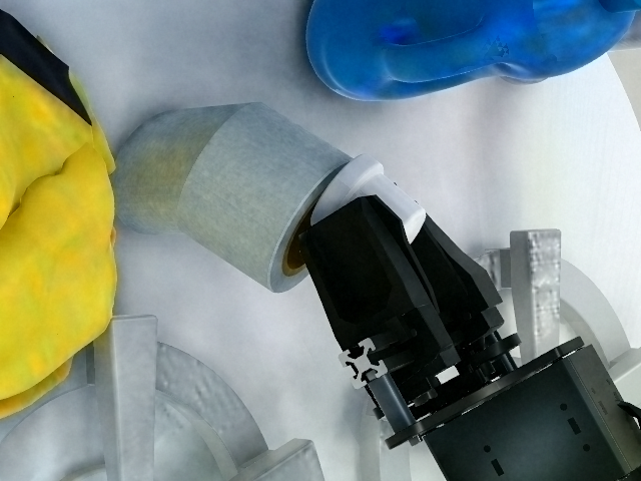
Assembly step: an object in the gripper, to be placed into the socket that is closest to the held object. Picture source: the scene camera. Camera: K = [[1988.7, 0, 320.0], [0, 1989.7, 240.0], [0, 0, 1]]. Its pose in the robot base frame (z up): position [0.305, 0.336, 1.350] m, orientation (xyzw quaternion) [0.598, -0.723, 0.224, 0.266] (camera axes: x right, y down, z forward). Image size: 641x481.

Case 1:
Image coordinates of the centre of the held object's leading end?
(339, 189)
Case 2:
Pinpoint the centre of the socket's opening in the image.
(316, 227)
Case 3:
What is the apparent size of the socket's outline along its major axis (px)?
97
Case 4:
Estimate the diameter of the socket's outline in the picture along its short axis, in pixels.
30
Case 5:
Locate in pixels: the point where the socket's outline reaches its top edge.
(342, 186)
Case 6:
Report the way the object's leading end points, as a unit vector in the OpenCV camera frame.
[-0.76, -0.60, 0.25]
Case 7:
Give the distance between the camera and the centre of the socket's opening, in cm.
56.0 cm
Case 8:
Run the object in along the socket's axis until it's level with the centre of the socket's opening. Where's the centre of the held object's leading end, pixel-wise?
(333, 186)
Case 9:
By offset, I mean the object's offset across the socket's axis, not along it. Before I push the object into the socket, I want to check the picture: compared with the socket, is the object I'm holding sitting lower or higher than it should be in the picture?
higher
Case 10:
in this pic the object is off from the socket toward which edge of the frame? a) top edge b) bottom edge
a
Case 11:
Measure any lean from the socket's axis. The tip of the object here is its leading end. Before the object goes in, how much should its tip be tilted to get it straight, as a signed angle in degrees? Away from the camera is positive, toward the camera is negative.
+3°
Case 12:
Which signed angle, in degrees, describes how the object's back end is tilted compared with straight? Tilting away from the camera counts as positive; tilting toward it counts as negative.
+3°
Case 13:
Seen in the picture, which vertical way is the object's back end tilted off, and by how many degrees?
Down, 5°
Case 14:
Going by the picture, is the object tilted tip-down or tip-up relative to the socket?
tip-up
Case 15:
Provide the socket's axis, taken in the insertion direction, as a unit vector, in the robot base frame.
[0.59, 0.31, -0.75]
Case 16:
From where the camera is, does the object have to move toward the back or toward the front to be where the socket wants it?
back
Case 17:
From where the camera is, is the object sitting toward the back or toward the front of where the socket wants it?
front
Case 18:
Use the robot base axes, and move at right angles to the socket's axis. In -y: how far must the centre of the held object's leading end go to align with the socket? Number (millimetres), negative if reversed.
-1.1
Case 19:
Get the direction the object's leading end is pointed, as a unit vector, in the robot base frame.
[0.67, 0.30, -0.68]
